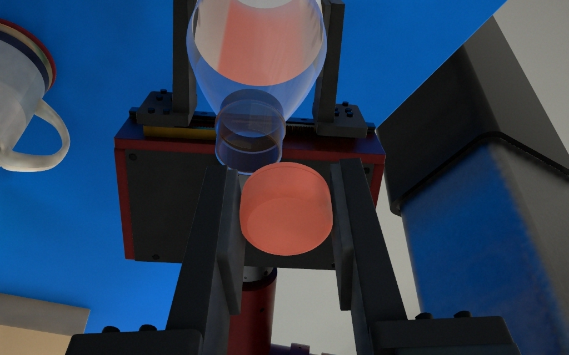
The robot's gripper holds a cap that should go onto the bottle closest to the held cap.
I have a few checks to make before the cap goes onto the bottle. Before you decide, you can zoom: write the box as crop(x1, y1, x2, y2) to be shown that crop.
crop(150, 50, 410, 310)
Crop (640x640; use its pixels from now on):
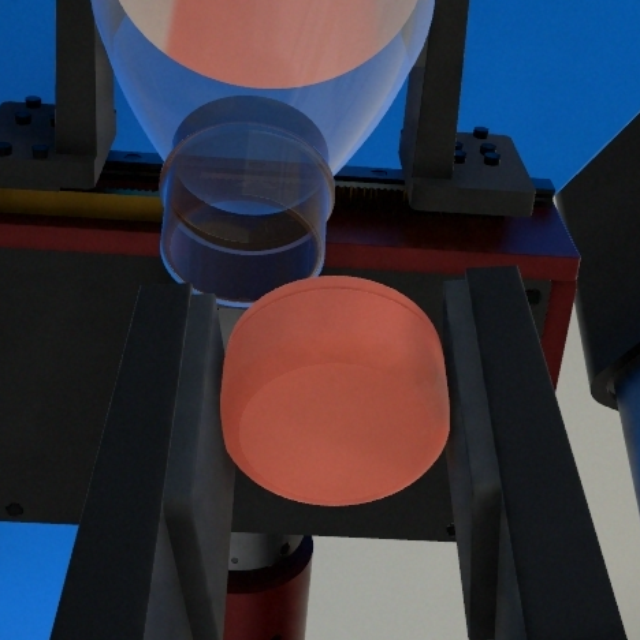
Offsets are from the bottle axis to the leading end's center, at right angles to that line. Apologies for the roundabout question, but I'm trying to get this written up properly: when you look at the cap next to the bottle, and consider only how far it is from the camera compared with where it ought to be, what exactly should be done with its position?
Move it farther from the camera
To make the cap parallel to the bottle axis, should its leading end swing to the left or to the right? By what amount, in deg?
0°
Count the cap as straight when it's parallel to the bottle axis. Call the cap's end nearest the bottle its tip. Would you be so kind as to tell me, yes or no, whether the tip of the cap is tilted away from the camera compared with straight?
Yes
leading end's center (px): (334, 358)
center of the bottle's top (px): (242, 253)
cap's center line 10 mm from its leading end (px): (334, 408)
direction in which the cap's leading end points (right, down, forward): [0.00, -0.63, 0.78]
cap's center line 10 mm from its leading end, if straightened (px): (334, 417)
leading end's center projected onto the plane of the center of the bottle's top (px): (334, 232)
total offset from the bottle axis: 14.8 mm
